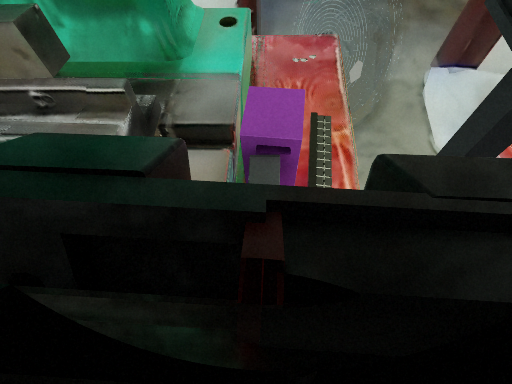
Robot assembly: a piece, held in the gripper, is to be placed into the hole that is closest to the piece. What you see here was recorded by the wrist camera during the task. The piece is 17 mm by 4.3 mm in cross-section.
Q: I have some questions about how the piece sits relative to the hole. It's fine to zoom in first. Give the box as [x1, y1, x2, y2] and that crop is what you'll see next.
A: [220, 110, 320, 210]
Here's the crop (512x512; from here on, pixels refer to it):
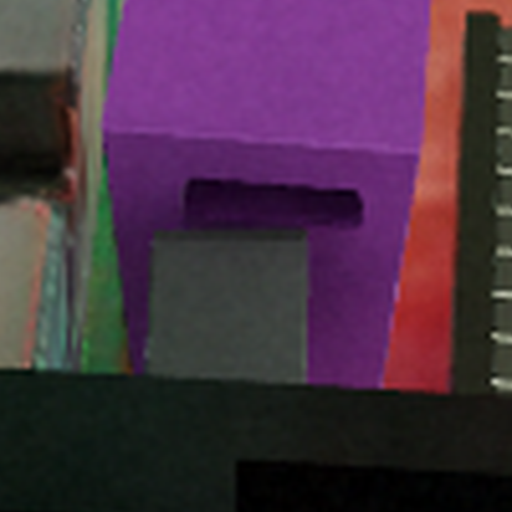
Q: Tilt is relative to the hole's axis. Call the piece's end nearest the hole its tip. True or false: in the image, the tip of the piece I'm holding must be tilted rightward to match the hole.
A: True
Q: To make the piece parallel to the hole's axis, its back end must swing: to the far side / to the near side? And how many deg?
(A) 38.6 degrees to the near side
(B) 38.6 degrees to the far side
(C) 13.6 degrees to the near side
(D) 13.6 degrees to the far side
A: C
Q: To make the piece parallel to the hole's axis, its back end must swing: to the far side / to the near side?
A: Near side
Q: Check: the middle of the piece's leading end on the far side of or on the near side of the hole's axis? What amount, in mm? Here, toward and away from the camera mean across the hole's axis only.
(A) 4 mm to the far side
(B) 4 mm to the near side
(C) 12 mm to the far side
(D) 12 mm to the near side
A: A
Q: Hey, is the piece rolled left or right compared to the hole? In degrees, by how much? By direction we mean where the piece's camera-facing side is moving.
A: Left, 2.2 degrees
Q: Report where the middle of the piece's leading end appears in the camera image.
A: [230, 231]
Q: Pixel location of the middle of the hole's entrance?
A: [271, 203]
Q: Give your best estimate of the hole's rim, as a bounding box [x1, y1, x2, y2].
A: [180, 178, 362, 229]
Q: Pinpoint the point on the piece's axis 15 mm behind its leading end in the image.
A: [226, 362]
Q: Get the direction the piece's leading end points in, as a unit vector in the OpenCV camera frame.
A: [0.04, -0.97, 0.26]
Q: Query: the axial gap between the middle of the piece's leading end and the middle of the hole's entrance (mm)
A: 1 mm
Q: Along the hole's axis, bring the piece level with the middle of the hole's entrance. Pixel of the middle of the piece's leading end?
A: [231, 222]
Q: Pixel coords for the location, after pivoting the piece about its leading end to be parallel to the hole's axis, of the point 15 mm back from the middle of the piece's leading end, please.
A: [214, 347]
